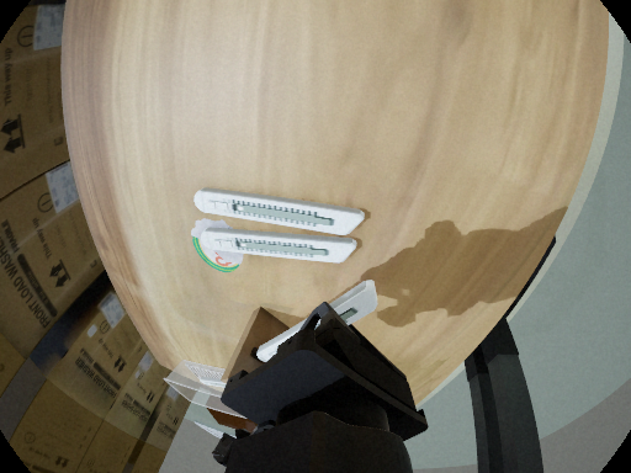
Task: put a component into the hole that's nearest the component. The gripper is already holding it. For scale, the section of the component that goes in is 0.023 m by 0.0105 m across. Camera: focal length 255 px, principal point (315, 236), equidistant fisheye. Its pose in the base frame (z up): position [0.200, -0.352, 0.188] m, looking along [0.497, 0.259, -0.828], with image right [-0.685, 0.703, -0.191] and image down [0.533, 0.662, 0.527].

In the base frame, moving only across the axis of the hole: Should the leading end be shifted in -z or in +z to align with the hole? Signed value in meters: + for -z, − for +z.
0.0022
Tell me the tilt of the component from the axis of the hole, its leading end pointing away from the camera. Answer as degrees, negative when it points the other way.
0
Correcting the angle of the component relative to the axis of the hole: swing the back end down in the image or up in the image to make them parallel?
Down
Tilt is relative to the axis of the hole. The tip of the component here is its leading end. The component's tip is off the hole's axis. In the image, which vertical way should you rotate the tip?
Up
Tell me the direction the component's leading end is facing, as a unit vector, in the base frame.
[1.00, 0.05, 0.04]
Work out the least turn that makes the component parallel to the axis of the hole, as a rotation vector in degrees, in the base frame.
[0, 2, -3]
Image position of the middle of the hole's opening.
(260, 356)
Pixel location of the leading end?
(262, 356)
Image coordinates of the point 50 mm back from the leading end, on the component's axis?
(290, 342)
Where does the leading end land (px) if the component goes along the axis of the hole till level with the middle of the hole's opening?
(259, 357)
